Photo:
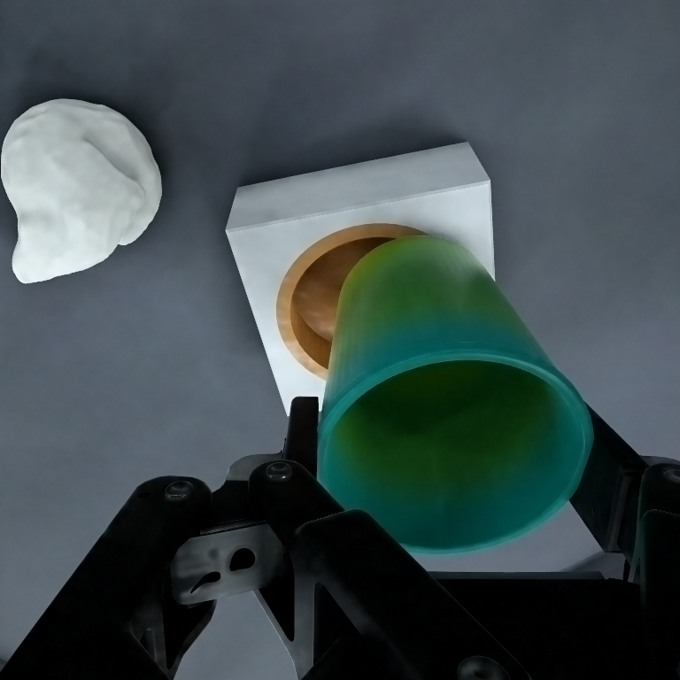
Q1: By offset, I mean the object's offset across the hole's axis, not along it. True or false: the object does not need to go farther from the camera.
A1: False
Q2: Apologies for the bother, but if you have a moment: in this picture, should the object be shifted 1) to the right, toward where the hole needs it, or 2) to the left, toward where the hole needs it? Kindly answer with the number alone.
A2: 2
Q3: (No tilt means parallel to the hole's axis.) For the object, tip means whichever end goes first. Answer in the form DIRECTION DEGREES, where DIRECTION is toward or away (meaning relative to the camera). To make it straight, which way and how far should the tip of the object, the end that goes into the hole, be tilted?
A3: toward 2.8
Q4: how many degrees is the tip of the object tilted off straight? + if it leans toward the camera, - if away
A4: -2.8°
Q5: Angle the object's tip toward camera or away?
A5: toward
